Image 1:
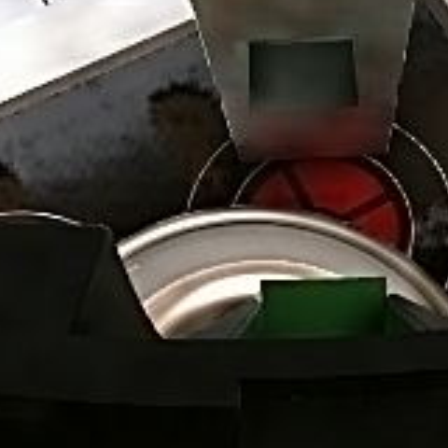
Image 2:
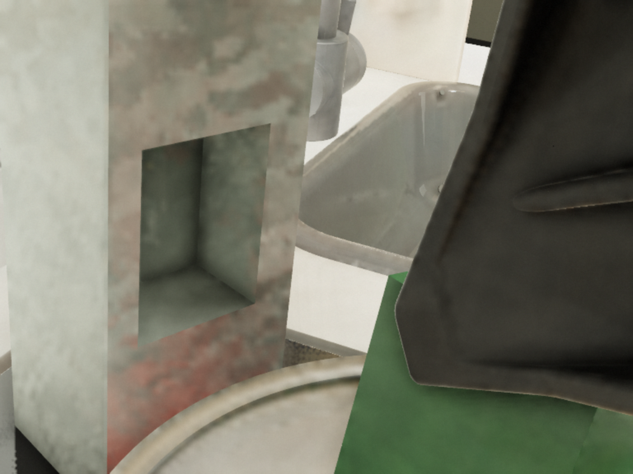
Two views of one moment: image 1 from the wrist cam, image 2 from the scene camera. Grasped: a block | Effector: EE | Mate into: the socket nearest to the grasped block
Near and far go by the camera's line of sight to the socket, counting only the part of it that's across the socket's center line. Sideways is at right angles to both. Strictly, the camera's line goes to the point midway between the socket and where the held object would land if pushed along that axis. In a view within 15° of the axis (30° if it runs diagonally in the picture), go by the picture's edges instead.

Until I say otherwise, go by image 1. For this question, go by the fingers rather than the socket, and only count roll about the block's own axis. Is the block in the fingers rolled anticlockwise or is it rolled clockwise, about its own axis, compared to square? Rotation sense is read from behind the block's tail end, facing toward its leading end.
clockwise
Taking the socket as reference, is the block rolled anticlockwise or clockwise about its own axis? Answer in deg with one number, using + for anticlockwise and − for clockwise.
-7.8
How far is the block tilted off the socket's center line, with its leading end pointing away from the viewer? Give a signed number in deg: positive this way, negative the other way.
-1.1
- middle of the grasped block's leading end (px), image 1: [313, 291]
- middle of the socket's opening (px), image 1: [301, 77]
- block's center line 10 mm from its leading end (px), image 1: [315, 333]
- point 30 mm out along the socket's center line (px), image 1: [307, 185]
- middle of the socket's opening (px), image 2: [204, 234]
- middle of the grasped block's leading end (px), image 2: [412, 366]
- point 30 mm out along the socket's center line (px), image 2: [302, 297]
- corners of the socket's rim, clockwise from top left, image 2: [142, 150], [270, 123], [255, 303], [137, 347]
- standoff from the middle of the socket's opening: 57 mm
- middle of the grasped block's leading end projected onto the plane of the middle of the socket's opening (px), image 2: [205, 234]
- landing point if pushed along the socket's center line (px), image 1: [302, 77]
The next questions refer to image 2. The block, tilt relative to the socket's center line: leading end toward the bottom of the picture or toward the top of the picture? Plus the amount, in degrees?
1.4° up
